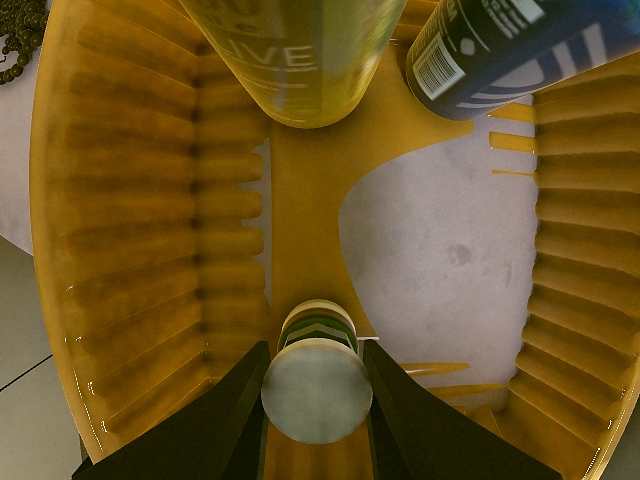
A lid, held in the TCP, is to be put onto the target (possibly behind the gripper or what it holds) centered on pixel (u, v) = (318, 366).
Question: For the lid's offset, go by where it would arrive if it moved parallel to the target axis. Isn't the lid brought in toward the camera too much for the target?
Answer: No
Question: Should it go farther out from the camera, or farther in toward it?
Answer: Farther in toward the camera, 2.3 mm.
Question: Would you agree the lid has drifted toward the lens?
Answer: No
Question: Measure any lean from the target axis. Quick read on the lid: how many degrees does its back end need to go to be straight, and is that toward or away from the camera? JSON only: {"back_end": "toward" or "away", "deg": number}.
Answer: {"back_end": "away", "deg": 12}
